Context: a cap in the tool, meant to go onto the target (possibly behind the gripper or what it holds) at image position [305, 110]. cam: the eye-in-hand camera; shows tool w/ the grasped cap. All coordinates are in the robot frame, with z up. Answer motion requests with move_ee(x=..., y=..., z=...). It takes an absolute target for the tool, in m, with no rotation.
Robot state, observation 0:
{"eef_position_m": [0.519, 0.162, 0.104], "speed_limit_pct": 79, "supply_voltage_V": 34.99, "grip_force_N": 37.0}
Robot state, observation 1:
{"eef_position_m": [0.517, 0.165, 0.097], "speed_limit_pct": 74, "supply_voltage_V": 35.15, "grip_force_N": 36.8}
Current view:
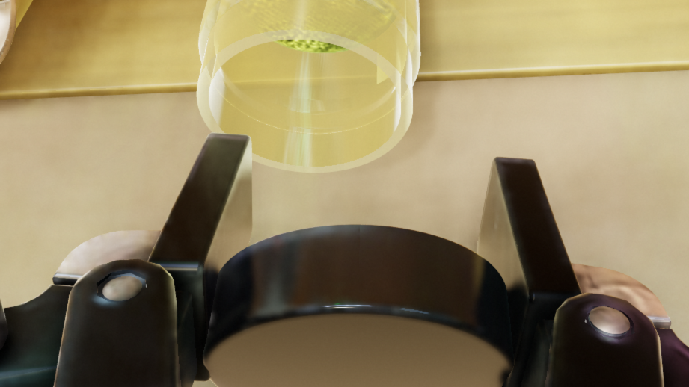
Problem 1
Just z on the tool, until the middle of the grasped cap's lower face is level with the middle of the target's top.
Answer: move_ee(x=0.517, y=0.165, z=0.062)

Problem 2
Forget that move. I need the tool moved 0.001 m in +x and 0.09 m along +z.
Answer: move_ee(x=0.518, y=0.165, z=0.187)
